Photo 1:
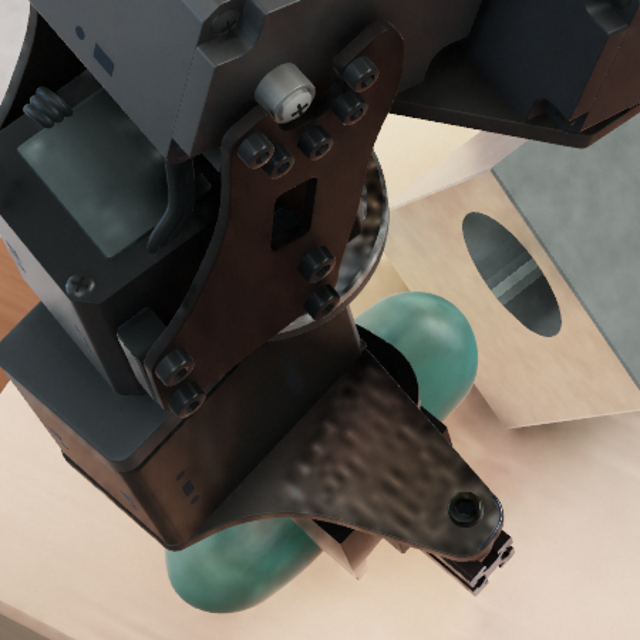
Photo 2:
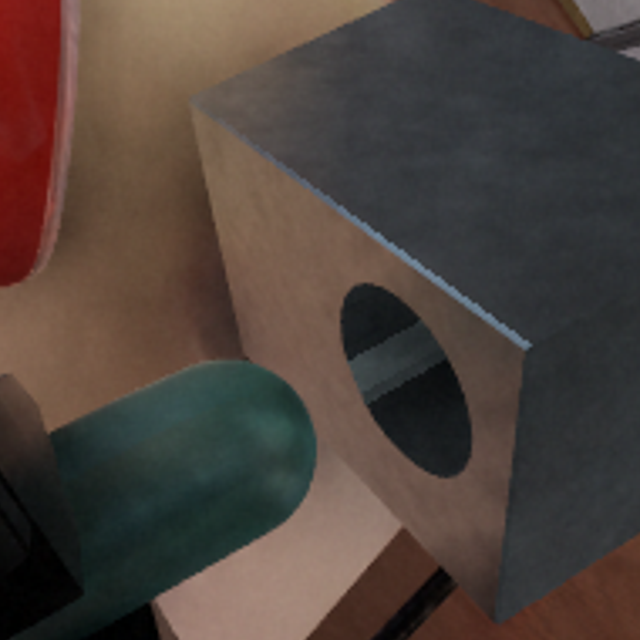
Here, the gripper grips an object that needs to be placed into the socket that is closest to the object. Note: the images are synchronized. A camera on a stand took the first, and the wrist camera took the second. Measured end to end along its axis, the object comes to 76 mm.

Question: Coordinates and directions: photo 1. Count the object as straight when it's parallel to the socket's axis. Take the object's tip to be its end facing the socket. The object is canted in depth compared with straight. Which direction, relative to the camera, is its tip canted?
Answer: Toward the camera

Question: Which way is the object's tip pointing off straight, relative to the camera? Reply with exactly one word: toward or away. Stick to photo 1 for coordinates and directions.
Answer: toward

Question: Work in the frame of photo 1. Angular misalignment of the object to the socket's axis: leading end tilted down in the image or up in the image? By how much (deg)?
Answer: 8° up

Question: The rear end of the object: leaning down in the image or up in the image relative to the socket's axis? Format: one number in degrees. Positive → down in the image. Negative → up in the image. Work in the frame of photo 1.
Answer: 8

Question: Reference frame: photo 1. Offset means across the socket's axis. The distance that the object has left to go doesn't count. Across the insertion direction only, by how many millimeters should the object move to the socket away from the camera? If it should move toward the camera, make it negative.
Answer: -3.6 mm

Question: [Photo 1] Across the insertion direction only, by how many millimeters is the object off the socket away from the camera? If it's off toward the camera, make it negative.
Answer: +3.6 mm

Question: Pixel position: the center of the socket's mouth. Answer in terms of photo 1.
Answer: [511, 275]

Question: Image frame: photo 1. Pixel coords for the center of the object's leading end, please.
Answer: [457, 309]

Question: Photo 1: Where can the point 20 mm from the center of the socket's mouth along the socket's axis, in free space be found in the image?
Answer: [435, 334]

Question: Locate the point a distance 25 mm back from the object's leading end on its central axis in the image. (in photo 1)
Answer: [368, 401]

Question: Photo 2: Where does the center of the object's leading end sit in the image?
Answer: [305, 405]

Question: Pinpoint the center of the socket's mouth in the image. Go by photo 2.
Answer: [400, 382]

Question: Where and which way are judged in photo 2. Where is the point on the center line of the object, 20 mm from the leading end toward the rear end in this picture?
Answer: [166, 481]

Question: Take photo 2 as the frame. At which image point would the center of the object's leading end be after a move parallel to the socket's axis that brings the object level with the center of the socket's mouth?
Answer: [381, 363]

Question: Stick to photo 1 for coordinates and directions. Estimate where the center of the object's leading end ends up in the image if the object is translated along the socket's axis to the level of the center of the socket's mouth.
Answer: [501, 275]
